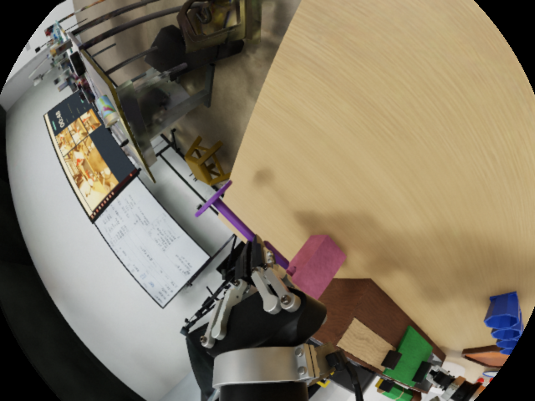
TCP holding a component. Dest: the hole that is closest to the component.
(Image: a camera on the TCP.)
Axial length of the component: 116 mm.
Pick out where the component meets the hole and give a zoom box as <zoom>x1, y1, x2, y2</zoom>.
<zoom>240, 200, 340, 300</zoom>
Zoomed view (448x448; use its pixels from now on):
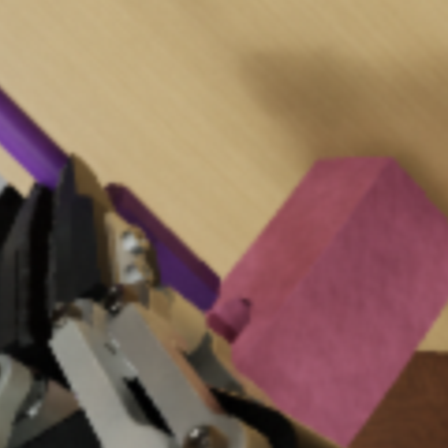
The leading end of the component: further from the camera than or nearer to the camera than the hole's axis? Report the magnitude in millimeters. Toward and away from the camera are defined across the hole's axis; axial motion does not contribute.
Can't tell exactly from this view: probably between 5.0 mm nearer and 6.0 mm further. I'd look again from closer, or from another side.
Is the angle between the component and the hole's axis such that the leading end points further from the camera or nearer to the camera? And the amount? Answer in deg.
5° further
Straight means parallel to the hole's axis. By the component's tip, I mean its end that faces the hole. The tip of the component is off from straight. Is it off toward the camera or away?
away
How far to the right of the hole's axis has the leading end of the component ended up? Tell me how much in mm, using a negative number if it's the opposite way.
0.4
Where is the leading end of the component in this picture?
(195, 303)
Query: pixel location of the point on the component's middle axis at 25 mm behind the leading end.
(133, 245)
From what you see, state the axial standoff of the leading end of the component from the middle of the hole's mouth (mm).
12.3
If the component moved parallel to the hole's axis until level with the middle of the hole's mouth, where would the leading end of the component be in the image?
(225, 331)
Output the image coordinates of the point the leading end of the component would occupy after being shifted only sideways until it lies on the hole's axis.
(191, 301)
